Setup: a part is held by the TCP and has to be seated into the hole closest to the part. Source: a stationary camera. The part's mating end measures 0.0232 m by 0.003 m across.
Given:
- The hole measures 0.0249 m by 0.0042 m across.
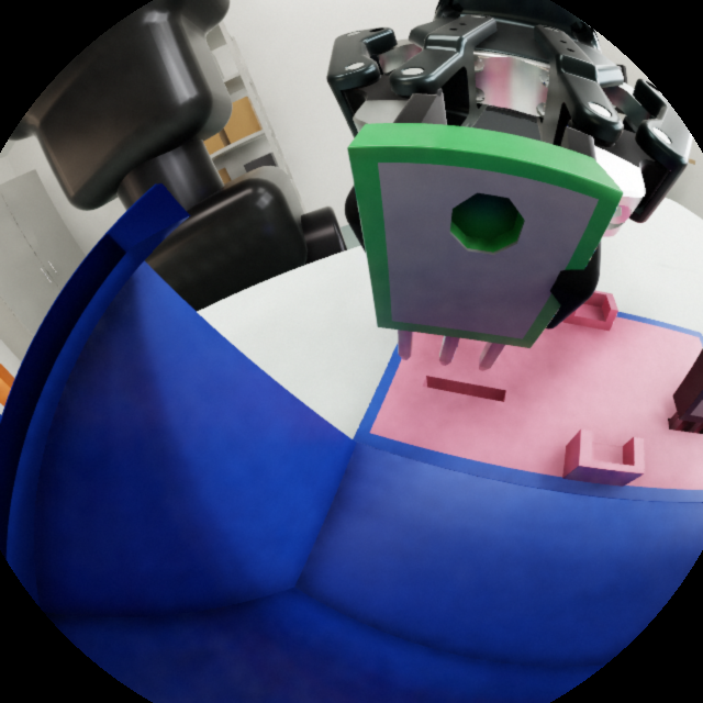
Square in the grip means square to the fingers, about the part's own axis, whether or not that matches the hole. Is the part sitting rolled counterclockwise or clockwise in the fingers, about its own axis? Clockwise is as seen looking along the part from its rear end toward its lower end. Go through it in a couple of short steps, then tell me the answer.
Across its lower end, its midline runs from (401, 357) to (484, 369)
Square in the fingers, that would run from (405, 347) to (482, 379)
So it's rolled about 16° counterclockwise
So: Counterclockwise

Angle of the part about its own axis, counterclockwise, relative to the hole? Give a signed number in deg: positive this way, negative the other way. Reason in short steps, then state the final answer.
Across its lower end, its midline runs from (401, 357) to (484, 369)
Matched to the hole, that would run from (403, 352) to (483, 375)
So it's rolled about 9° counterclockwise
So: 9

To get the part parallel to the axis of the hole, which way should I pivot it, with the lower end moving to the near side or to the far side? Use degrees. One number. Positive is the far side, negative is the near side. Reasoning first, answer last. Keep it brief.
If it were straight, the part would be seen about 38° from end-on
It's seen about 27° from end-on
Its rear end leans 38 - 27 = 11° to the near side, so its lower end points to the far side
So: -11

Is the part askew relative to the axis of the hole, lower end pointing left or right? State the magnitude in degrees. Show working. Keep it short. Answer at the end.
Lower end at (443, 363)
30 mm back along its center line: (466, 283)
If it were straight, that would be at (435, 259)
The difference has a component of 29.5 px right
At about 5.75 px/mm, that's 29.5 / 5.75 = 5.1 mm
Its rear end leans asin(5.1 / 30) = 10° that way, so its lower end points left
So: Left, 10°

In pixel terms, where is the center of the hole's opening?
(464, 388)

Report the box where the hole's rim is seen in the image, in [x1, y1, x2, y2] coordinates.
[423, 377, 505, 400]

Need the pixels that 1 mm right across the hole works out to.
3.4

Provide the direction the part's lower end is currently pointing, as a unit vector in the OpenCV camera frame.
[0.16, 0.47, 0.87]

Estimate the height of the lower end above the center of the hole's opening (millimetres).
13.1 mm

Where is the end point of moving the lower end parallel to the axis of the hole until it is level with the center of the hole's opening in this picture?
(444, 391)
